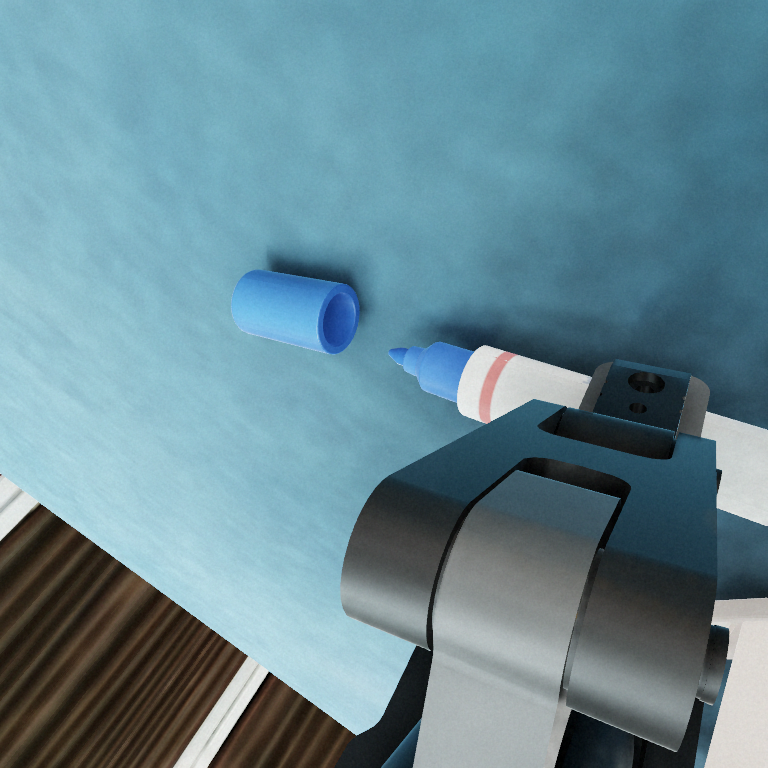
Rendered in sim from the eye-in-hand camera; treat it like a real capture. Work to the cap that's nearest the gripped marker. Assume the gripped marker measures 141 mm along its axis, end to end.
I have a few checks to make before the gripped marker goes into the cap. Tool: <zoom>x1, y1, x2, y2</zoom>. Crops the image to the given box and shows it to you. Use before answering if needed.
<zoom>310, 240, 530, 460</zoom>
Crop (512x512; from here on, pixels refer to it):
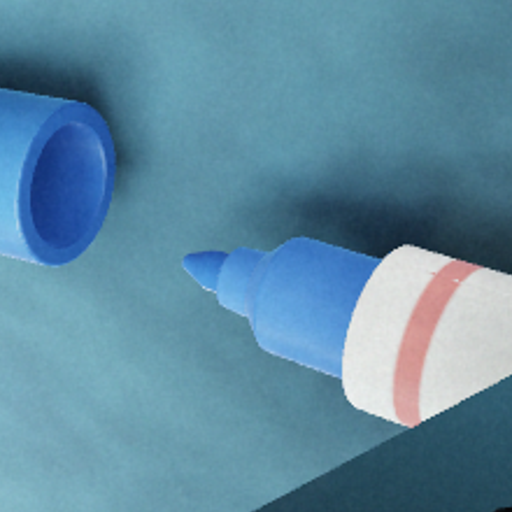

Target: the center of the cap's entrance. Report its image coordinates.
(69, 185)

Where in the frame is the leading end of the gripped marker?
(185, 260)

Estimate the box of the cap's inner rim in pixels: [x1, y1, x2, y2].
[31, 124, 104, 245]

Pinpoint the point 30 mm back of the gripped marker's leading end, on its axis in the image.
(421, 339)

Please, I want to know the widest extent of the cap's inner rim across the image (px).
123 px

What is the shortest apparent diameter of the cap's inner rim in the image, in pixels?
70 px

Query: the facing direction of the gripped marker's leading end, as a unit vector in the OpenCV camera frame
[-0.81, -0.30, 0.50]

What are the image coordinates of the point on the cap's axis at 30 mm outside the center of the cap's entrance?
(302, 235)

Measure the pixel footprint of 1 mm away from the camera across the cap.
5.0

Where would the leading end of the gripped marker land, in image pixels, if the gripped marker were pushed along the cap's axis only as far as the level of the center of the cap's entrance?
(91, 239)

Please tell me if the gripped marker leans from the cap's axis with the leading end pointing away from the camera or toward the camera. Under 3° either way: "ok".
ok

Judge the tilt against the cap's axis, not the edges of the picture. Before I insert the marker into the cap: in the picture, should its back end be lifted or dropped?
Lifted

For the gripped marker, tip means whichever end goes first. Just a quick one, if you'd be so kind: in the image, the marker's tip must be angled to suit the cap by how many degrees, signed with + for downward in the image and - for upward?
+5°

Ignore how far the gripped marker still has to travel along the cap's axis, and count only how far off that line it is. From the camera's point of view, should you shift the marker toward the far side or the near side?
The near side
